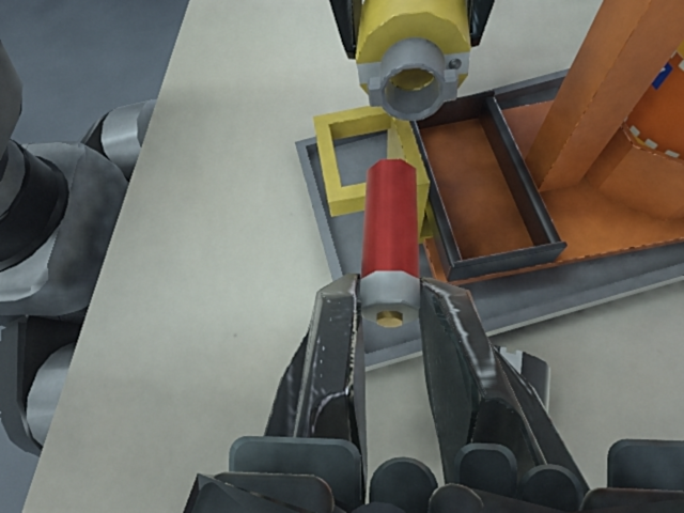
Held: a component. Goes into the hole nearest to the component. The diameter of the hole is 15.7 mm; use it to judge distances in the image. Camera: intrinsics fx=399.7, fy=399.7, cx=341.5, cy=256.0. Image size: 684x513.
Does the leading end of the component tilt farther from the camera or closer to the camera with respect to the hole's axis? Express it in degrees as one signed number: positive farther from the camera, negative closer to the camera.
1
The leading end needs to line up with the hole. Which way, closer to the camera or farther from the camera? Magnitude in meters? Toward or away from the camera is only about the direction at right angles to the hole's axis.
0.0103 m closer
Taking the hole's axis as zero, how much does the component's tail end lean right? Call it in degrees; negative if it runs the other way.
1
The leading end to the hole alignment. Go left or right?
Right
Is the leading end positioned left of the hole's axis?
Yes
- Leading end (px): [391, 174]
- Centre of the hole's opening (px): [412, 94]
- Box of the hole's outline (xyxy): [383, 69, 440, 117]
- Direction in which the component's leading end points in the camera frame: [0.07, -0.86, 0.51]
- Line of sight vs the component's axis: 48°
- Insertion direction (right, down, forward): [0.09, -0.87, 0.49]
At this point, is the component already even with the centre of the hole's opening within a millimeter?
No
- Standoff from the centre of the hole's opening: 0.0215 m
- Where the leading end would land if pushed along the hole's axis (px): [393, 122]
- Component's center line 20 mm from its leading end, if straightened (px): [389, 231]
